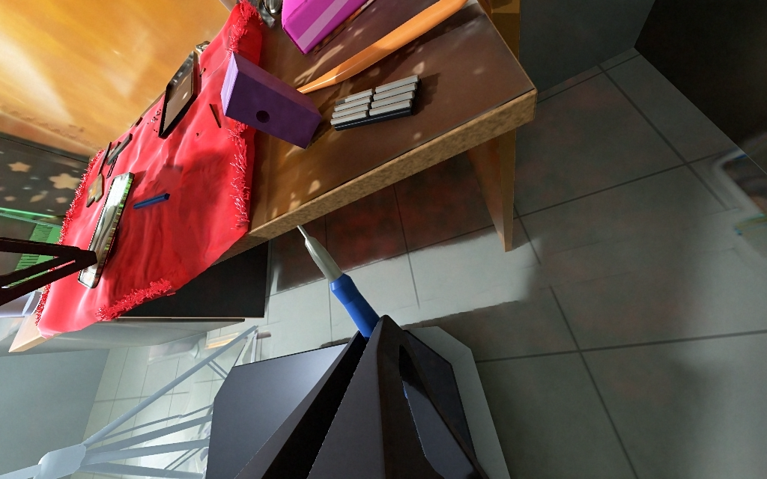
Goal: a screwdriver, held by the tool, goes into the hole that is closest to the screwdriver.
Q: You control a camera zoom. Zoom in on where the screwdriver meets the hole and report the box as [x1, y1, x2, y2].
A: [200, 100, 420, 320]
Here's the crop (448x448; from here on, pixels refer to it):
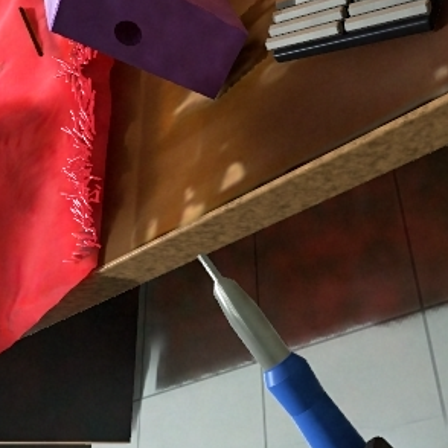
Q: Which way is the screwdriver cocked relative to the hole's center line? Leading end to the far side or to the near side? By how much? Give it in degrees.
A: near side, 34°
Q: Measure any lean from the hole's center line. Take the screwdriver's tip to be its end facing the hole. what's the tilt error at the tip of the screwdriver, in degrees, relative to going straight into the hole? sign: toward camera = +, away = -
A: +34°
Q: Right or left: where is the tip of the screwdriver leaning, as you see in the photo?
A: left
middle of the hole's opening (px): [128, 33]
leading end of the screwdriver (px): [200, 254]
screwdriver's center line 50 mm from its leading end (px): [339, 446]
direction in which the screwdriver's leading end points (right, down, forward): [-0.55, -0.82, -0.13]
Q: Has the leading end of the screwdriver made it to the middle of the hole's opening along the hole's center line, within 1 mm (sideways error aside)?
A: no
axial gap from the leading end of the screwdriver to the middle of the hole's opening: 0.0937 m
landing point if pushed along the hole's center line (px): [126, 32]
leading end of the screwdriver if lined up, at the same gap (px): [202, 255]
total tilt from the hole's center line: 38°
